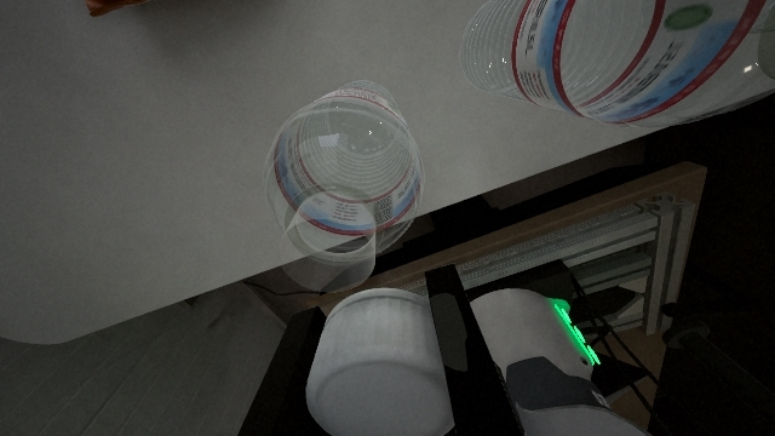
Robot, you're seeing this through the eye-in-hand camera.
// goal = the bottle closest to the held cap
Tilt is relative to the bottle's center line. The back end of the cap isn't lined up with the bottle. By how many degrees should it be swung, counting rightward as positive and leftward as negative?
+4°
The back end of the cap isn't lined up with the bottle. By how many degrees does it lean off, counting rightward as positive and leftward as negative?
-4°
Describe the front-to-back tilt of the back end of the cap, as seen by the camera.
Leaning toward the camera
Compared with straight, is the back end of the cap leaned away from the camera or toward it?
Toward the camera
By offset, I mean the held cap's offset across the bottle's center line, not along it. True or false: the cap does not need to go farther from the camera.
True
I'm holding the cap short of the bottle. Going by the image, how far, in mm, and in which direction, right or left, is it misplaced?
16 mm, right
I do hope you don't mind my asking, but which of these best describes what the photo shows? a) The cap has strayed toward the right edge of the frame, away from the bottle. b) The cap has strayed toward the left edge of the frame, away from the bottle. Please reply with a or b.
a
